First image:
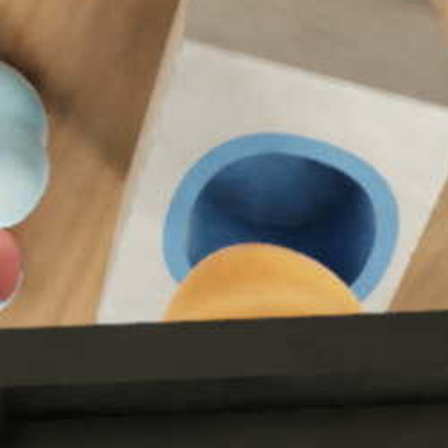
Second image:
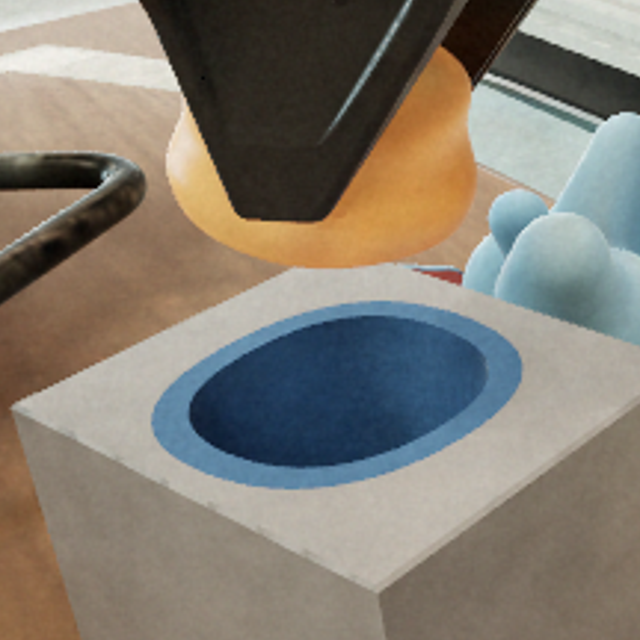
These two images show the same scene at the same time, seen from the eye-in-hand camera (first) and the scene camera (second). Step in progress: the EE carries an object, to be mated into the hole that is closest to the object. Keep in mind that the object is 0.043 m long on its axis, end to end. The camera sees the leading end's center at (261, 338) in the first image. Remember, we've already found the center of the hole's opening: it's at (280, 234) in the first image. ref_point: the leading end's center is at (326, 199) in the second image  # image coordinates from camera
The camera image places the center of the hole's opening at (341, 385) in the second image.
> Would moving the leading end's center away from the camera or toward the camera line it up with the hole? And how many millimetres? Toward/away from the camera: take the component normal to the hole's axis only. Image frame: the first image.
0.3 mm away
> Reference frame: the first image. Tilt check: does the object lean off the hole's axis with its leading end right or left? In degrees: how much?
0.4 degrees left
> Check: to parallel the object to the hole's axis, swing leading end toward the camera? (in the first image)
Yes
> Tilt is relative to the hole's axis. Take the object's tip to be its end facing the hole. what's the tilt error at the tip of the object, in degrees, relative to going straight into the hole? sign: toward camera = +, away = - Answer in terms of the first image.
-13.3°
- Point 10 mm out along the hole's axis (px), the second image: (330, 323)
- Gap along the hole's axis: 27.0 mm
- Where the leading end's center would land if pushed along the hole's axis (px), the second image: (357, 371)
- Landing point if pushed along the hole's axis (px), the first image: (261, 233)
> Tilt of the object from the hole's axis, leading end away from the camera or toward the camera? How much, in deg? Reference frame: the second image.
8.3 degrees away
